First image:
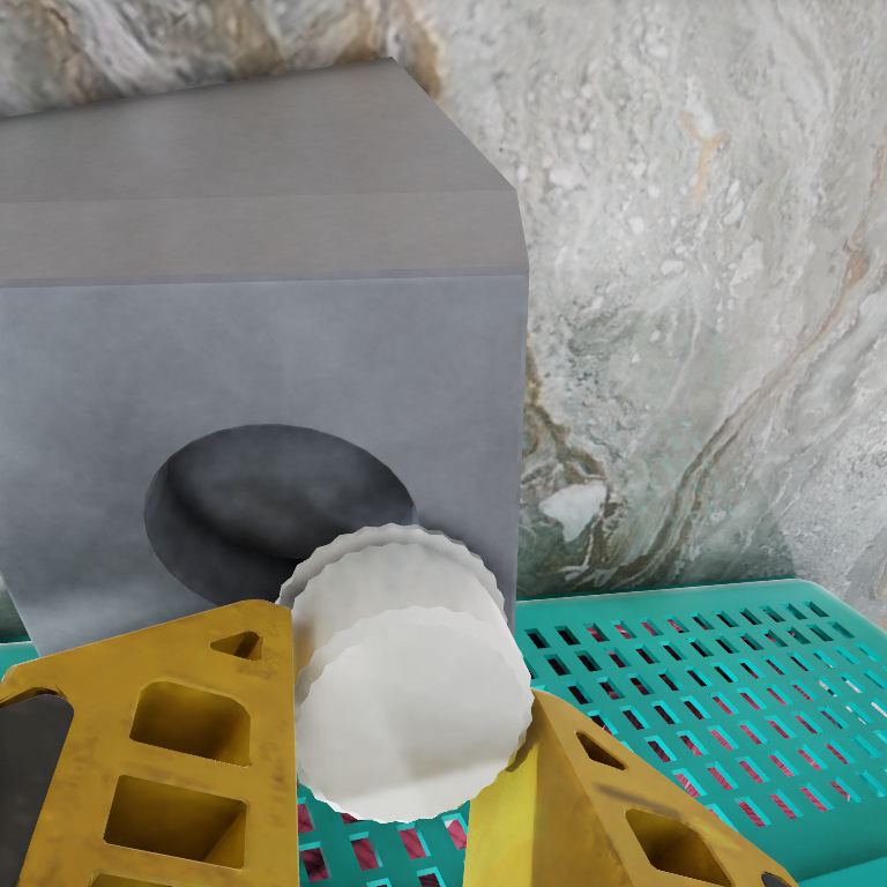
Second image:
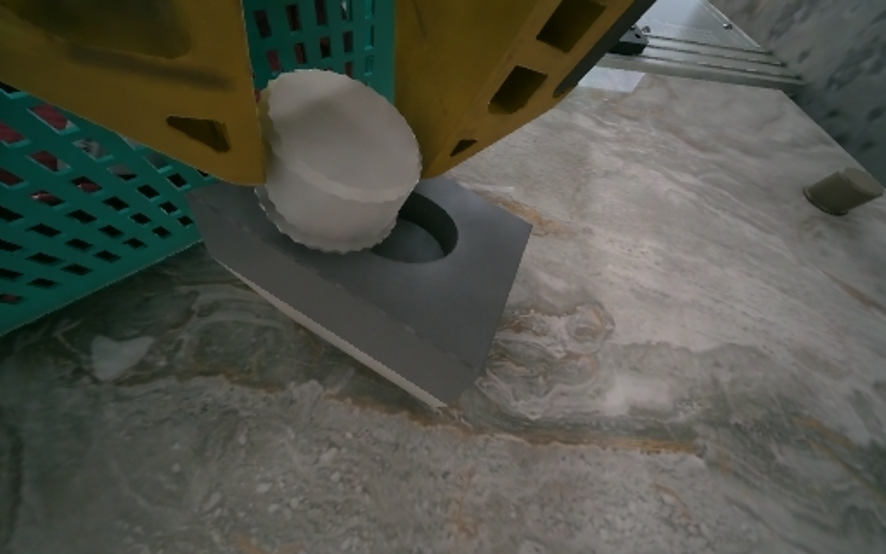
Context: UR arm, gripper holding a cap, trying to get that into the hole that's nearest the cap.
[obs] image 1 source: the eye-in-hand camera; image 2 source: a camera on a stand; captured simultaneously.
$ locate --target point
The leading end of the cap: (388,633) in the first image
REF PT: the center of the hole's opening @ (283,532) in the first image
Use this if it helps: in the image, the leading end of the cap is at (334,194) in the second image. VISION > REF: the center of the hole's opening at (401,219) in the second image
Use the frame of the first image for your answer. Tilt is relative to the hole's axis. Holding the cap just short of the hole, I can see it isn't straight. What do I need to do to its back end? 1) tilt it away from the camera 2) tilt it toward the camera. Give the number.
1

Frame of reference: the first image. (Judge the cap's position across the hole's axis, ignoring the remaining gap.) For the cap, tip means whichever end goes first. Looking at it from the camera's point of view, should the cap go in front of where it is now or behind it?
front

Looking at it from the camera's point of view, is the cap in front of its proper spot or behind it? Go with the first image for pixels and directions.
behind

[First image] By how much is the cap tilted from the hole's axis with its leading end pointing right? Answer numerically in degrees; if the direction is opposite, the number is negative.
-8
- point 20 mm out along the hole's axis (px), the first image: (261,653)
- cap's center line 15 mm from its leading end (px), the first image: (405,696)
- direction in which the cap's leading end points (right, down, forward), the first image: [-0.19, -0.32, 0.93]
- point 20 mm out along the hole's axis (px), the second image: (418,154)
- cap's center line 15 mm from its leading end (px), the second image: (347,151)
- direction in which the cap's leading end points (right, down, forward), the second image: [-0.50, 0.33, 0.80]
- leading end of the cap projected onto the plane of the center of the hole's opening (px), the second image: (333,215)
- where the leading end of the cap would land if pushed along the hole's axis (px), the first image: (390,597)
